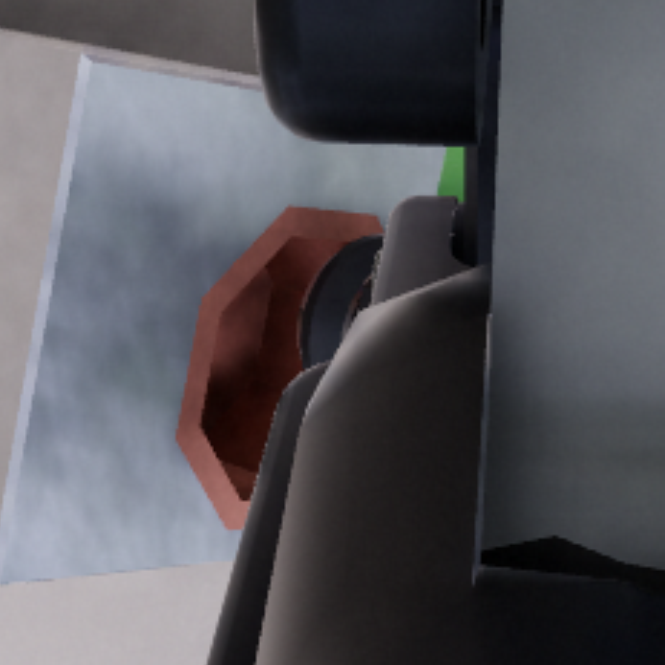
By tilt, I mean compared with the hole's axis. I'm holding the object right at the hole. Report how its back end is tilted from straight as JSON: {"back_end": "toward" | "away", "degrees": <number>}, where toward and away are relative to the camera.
{"back_end": "toward", "degrees": 4}
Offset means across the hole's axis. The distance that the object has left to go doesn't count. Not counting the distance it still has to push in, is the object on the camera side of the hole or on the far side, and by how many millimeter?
On the far side, 3.4 mm.
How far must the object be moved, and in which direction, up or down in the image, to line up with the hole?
6.2 mm down
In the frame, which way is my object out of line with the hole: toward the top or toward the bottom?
top
